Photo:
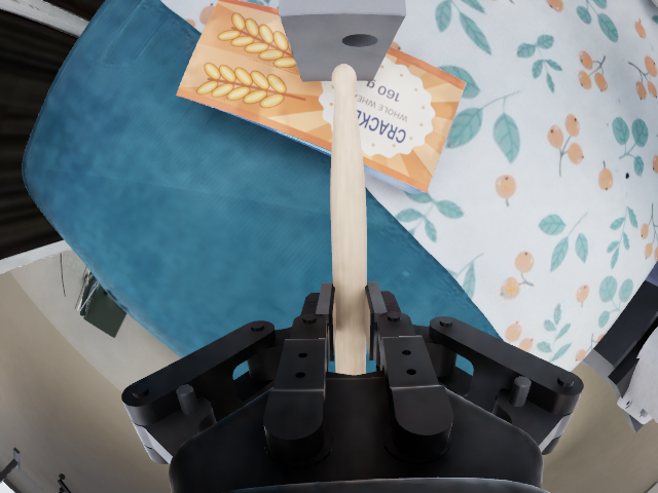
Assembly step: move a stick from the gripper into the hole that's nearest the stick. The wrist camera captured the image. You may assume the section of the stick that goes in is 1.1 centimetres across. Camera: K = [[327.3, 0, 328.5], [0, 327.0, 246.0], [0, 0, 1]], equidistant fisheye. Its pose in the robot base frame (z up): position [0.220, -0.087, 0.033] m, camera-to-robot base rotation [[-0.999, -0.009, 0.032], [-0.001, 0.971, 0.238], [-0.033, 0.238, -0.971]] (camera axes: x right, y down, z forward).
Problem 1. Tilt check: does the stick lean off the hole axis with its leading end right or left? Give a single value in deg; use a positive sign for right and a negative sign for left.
-1

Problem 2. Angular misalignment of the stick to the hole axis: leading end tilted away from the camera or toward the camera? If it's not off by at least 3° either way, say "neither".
neither

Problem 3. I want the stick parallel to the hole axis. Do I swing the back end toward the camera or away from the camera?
away

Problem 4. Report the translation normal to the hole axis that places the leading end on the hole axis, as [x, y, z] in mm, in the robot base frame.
[-7.9, -0.2, 0.1]

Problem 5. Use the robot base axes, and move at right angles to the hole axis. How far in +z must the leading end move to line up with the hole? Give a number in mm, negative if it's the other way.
0.1

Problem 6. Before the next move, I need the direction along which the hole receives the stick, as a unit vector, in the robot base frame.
[0.02, -1.00, 0.00]

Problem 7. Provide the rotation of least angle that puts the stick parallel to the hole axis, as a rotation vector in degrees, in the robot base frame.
[-2, 0, -1]

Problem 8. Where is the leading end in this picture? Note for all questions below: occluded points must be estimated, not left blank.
[343, 64]

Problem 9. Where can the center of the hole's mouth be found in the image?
[359, 40]

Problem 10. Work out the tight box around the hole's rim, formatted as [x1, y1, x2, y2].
[341, 34, 378, 46]

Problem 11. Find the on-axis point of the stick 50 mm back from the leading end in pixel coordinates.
[347, 171]

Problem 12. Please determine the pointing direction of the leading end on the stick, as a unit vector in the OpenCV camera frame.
[-0.03, -0.98, -0.20]

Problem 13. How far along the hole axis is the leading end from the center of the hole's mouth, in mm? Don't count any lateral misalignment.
12.1 mm

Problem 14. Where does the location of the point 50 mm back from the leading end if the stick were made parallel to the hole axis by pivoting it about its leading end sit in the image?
[345, 171]

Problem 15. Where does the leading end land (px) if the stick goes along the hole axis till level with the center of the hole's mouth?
[342, 40]
